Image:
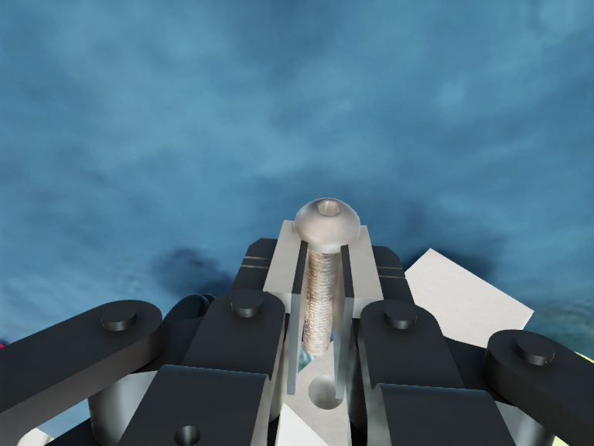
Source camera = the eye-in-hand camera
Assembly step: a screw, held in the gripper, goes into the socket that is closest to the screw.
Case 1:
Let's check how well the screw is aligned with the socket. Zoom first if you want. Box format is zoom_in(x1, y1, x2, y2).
zoom_in(200, 256, 390, 446)
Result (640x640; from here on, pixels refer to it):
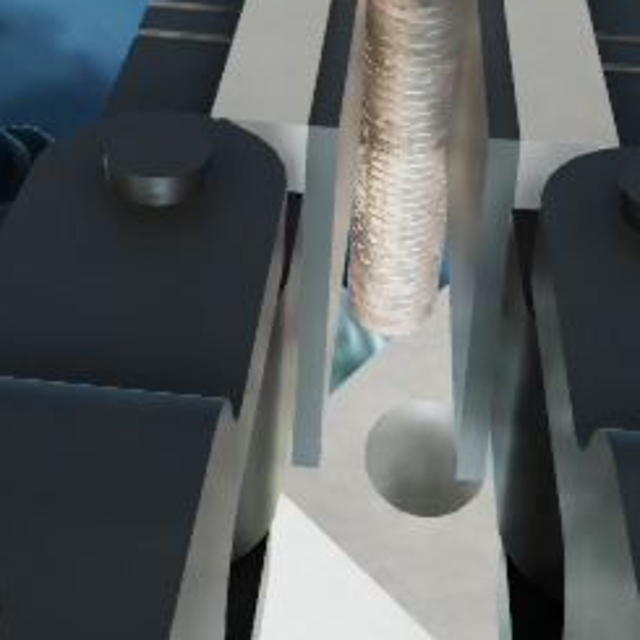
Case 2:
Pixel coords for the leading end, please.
(391, 302)
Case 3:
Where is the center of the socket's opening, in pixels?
(425, 457)
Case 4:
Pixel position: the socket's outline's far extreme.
(432, 400)
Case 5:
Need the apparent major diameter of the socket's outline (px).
125 px
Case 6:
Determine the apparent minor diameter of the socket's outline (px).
115 px
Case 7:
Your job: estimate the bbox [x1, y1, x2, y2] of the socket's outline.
[364, 400, 487, 516]
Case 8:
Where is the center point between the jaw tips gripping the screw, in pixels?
(409, 51)
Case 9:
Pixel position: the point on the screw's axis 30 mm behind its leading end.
(411, 83)
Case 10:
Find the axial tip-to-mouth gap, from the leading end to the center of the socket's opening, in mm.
23.8 mm
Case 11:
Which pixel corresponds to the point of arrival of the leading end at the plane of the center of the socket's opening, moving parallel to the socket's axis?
(376, 433)
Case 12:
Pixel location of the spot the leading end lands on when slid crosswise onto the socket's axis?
(446, 327)
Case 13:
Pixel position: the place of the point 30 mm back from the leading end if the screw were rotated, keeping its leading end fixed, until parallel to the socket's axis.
(414, 85)
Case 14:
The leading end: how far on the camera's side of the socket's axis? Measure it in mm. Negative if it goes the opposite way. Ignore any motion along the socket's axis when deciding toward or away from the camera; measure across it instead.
-1.6
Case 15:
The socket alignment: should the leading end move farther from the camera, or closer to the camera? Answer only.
closer
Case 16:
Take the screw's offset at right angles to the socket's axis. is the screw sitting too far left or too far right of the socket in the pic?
too far left
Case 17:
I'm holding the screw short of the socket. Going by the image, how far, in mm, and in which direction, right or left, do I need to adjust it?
5.0 mm, right
